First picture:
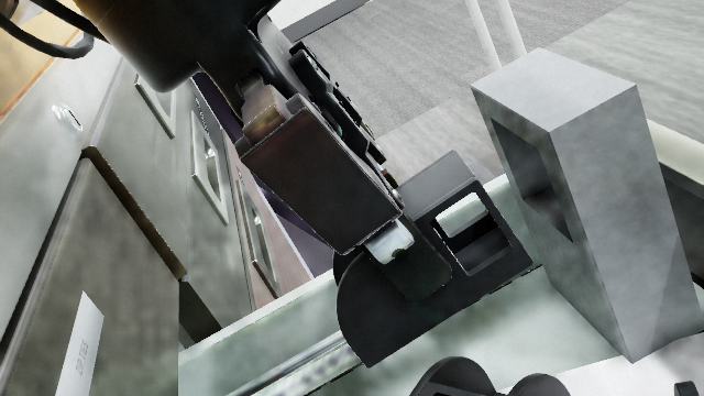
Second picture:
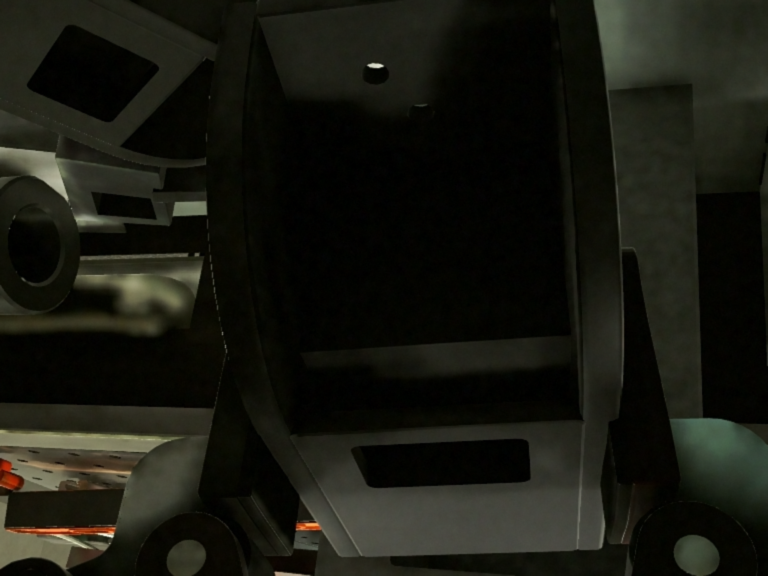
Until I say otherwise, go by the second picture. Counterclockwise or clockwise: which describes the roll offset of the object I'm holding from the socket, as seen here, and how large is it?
Counterclockwise, 7°.
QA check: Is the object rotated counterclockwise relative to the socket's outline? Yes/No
Yes
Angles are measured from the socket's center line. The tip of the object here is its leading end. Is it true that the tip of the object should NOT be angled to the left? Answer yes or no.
yes
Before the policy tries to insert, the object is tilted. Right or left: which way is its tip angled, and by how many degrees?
Left, 7 degrees
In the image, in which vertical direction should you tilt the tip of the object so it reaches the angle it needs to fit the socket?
Up
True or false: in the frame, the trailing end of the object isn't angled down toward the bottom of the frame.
True
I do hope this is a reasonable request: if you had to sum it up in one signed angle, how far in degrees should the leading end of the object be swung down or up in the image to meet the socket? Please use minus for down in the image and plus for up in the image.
+8°
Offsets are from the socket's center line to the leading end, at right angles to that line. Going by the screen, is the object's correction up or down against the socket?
The correction is up on the screen.
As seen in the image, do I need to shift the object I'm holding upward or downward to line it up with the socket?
upward
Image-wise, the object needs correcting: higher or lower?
Higher
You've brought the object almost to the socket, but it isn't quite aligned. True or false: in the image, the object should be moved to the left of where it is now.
False
